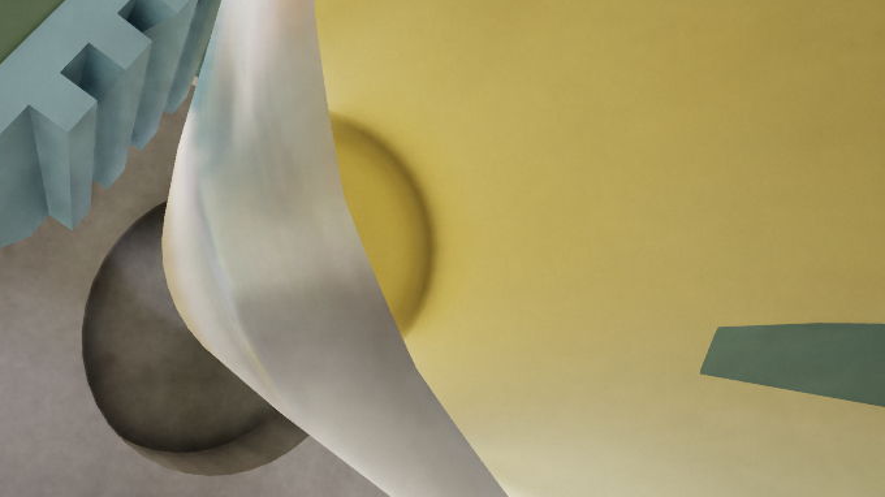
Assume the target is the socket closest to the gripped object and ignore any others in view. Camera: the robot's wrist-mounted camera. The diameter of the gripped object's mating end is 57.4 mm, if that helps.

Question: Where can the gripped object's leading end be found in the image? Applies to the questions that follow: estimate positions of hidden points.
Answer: (305, 245)

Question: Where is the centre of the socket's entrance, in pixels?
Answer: (234, 328)

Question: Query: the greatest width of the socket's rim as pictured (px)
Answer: 293

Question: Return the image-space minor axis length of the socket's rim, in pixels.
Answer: 271

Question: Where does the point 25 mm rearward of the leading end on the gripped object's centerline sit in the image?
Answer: (337, 236)

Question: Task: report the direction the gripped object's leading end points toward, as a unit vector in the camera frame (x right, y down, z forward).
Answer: [-0.33, 0.10, 0.94]

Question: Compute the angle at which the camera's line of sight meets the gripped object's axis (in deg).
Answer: 14

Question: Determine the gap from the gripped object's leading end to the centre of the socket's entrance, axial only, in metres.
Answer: 0.0082

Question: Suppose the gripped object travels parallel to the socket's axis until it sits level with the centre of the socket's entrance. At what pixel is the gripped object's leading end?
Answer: (287, 246)

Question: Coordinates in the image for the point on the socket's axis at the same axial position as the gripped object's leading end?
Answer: (250, 331)

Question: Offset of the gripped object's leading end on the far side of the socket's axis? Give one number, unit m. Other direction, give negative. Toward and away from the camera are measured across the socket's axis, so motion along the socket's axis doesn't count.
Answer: 0.0103

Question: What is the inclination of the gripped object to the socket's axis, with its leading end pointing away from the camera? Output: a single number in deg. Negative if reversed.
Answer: 15

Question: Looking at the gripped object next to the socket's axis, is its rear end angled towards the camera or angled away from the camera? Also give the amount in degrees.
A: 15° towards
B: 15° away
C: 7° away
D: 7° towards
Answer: A

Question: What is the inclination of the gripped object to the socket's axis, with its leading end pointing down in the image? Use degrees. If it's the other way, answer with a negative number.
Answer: 1

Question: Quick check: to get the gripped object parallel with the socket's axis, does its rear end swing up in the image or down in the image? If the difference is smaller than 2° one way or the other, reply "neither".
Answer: neither

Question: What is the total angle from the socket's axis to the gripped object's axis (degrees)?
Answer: 15
